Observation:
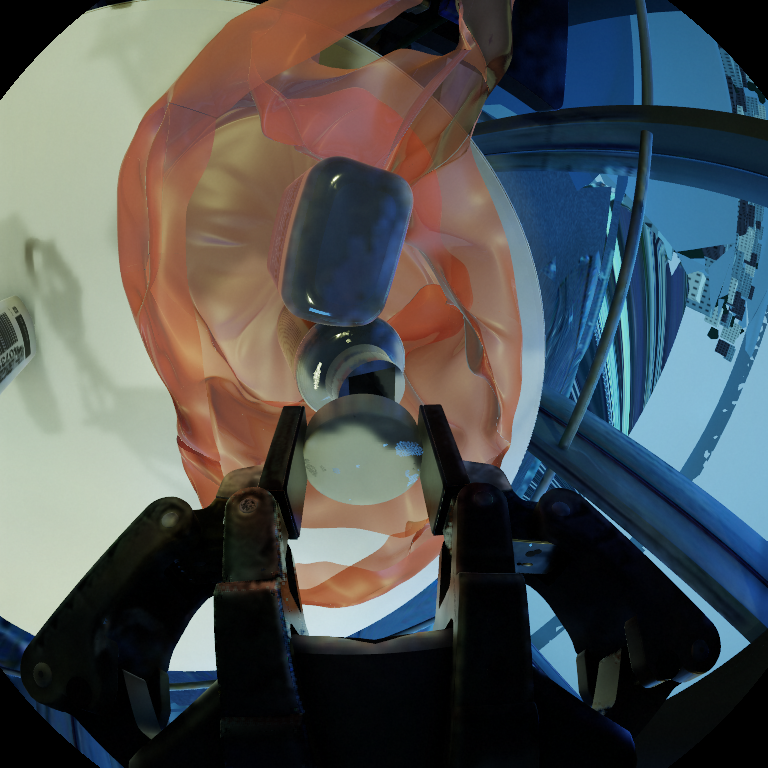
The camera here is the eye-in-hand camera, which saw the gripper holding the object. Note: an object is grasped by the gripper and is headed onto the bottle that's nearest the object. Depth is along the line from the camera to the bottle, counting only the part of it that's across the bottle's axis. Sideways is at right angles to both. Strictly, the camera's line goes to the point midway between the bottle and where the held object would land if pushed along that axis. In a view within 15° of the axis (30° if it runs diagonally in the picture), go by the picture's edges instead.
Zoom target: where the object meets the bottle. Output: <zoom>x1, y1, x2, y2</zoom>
<zoom>200, 310, 460, 570</zoom>
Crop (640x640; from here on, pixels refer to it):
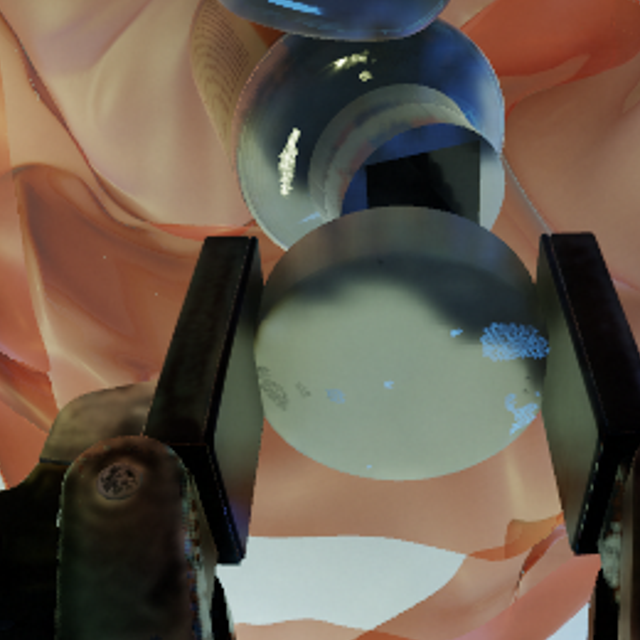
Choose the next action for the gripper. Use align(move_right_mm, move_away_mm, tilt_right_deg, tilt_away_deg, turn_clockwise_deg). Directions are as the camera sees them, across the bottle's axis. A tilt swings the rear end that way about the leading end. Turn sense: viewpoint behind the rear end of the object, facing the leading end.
align(14.5, 7.9, 17, 12, 0)
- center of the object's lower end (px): [399, 329]
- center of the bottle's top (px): [425, 205]
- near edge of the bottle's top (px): [383, 142]
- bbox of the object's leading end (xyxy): [258, 205, 539, 428]
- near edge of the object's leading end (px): [327, 221]
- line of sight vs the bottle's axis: 39°
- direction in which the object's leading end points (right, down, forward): [-0.08, -0.47, 0.88]
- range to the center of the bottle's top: 14.0 cm
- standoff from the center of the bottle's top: 28.5 mm
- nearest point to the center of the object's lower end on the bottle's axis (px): [504, 300]
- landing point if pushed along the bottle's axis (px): [334, 225]
